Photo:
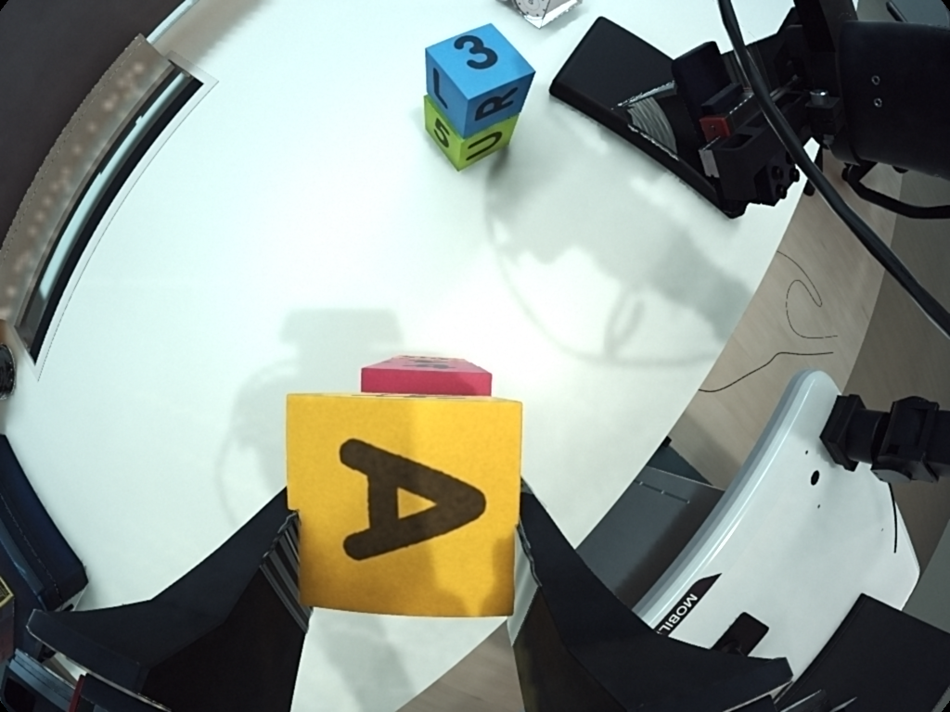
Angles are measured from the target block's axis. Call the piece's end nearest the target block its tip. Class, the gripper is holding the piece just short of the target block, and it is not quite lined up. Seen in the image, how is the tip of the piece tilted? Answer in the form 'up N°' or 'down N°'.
down 6°
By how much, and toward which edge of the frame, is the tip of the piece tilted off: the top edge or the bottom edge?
6° toward the bottom edge
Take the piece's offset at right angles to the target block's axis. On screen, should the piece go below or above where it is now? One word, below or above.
above
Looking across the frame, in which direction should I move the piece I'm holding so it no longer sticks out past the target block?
To the right.
